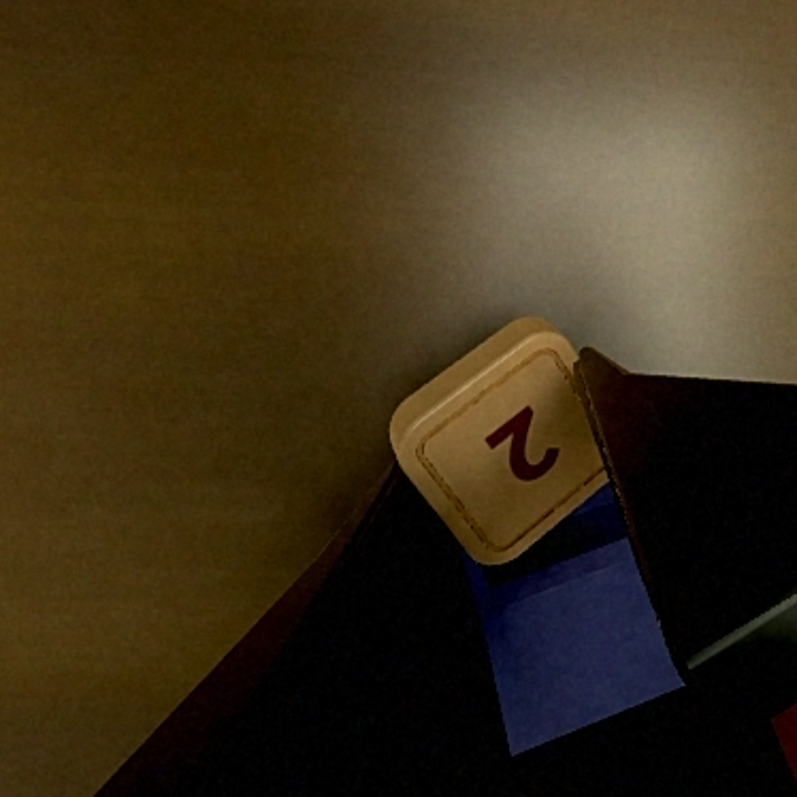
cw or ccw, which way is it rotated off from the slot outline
ccw
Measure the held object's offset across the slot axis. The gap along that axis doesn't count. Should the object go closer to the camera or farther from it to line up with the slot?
Farther
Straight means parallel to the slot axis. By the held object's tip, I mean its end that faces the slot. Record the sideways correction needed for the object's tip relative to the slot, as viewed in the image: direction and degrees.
Left, 13.9°
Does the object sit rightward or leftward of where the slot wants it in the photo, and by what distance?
Rightward, 1.4 mm
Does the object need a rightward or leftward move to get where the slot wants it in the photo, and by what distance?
Leftward, 1.4 mm
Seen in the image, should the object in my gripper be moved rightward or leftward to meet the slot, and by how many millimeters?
Leftward, 1.4 mm
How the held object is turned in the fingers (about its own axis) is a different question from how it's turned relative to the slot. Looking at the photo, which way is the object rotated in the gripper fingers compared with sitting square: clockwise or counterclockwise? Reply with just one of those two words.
counterclockwise
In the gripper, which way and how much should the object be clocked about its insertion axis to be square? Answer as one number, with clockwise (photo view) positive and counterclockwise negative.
13.4°
